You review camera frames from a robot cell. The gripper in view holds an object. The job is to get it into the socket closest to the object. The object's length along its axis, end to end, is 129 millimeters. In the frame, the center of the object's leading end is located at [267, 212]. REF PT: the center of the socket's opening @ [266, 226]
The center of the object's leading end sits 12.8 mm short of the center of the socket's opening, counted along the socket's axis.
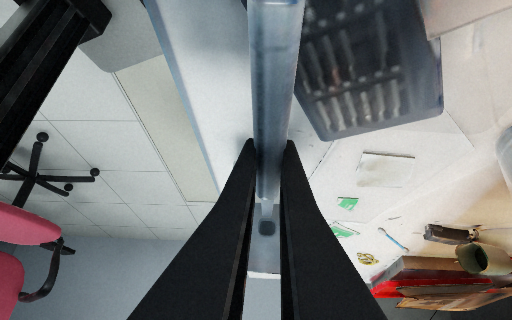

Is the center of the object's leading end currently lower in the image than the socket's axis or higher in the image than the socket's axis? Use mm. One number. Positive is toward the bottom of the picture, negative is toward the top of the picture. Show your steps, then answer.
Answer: Leading end at [267, 212], socket at [266, 226]
Gap along the axis ≈ 12.8 mm
Pushed straight in, it lands at [267, 216]
Its miss has a component of 10.6 px toward the top of the picture
Scale that way ≈ 1.76 px/mm
Offset = 10.6 / 1.76 = 6.0 mm
Final answer: -6.0
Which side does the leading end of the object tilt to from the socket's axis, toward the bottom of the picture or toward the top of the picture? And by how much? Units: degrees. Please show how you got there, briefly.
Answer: Leading end at [267, 212]
50 mm back along its center line: [268, 172]
If it were straight, that would be at [265, 192]
The difference has a component of 20.8 px toward the top of the picture
At about 2.47 px/mm, that's 20.8 / 2.47 = 8.4 mm
Its tail end leans asin(8.4 / 50) = 10° that way, so its leading end points toward the bottom of the picture
Final answer: 10° down
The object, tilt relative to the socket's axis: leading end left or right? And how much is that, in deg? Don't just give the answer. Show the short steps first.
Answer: Leading end at [267, 212]
50 mm back along its center line: [268, 172]
If it were straight, that would be at [265, 192]
The difference has a component of 3.5 px right
At about 2.54 px/mm, that's 3.5 / 2.54 = 1.4 mm
Its tail end leans asin(1.4 / 50) = 2° that way, so its leading end points left
Final answer: 2° left
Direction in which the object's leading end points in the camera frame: [0.02, 0.47, 0.88]
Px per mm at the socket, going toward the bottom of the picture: 1.8
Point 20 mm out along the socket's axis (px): [266, 222]
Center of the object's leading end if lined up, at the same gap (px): [266, 223]
